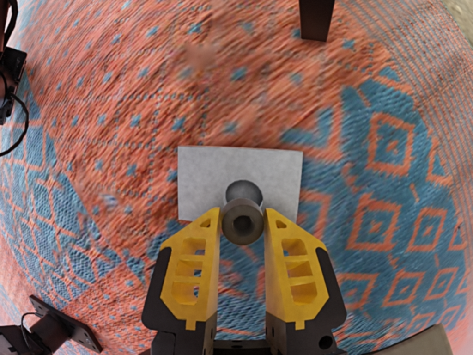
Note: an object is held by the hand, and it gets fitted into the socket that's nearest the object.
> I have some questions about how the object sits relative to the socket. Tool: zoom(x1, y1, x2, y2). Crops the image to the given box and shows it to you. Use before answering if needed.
zoom(170, 140, 270, 240)
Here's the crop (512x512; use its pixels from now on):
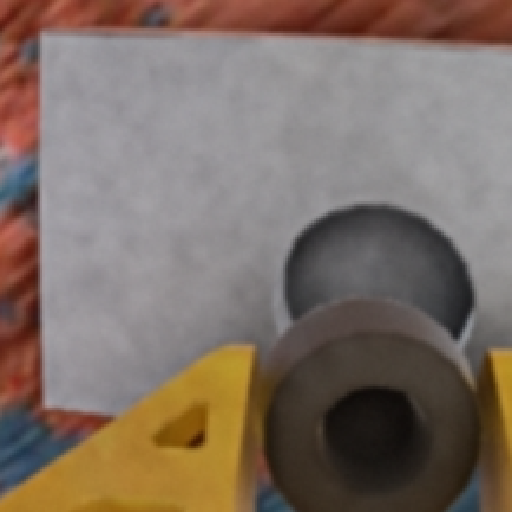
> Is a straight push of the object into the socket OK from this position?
No. Swing the object's tail end 9.6 degrees left and 6.4 degrees farther from the camera, pivoting on its leading end. Move the object 3.0 mm left and 6.4 mm closer to the camera. Then guide it straight in.
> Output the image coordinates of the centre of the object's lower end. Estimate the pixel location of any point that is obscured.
[363, 403]
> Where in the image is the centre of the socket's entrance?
[372, 304]
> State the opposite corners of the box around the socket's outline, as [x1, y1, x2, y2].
[272, 203, 474, 400]
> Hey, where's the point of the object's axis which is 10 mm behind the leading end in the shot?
[371, 431]
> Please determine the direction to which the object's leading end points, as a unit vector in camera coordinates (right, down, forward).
[-0.06, -0.11, 0.99]
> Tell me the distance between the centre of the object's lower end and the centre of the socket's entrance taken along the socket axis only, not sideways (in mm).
17.9
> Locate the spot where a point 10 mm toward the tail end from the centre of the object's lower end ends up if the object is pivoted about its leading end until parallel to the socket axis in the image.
[353, 435]
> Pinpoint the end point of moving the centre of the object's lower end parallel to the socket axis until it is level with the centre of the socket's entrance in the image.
[378, 356]
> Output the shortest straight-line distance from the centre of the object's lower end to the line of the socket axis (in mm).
7.1
